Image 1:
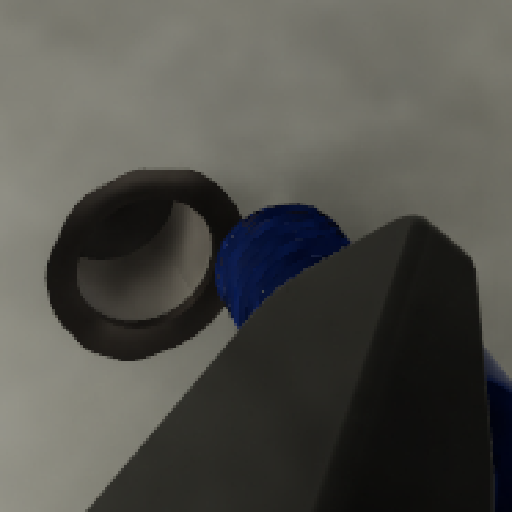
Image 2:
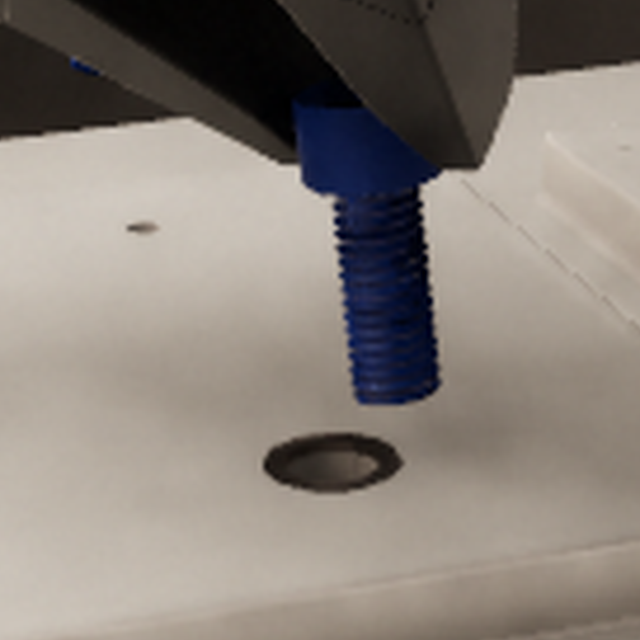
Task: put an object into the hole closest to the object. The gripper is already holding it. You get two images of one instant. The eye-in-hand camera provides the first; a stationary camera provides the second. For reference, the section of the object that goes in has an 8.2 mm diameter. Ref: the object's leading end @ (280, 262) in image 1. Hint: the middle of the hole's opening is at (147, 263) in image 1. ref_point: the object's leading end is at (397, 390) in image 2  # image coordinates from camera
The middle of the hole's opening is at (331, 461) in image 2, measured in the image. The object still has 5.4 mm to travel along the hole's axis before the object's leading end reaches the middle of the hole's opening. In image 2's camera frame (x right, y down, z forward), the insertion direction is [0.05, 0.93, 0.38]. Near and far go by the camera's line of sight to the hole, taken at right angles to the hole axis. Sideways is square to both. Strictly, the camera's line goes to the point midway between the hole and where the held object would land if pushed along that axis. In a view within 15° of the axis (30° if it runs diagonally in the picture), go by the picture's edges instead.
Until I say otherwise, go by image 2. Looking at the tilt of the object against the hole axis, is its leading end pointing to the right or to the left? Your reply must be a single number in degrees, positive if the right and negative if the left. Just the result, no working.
5
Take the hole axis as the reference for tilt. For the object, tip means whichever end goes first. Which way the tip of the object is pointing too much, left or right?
It points too much to the right.
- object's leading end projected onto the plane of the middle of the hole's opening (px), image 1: (253, 224)
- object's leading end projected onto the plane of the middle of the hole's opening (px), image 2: (397, 444)
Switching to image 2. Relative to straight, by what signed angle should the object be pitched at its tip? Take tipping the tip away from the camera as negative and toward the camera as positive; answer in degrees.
-3°
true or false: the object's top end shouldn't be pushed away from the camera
true
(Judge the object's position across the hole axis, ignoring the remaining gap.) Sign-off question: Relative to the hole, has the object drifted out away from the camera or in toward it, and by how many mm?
Out away from the camera, 4 mm
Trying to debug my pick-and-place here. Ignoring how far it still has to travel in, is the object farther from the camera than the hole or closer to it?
Farther
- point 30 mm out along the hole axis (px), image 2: (323, 145)
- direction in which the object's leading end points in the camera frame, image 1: [-0.31, -0.19, 0.93]
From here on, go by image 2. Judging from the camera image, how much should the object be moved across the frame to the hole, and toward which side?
6 mm toward the left
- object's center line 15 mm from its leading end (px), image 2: (380, 233)
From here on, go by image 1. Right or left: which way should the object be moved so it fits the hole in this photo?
left
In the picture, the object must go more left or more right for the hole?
More left
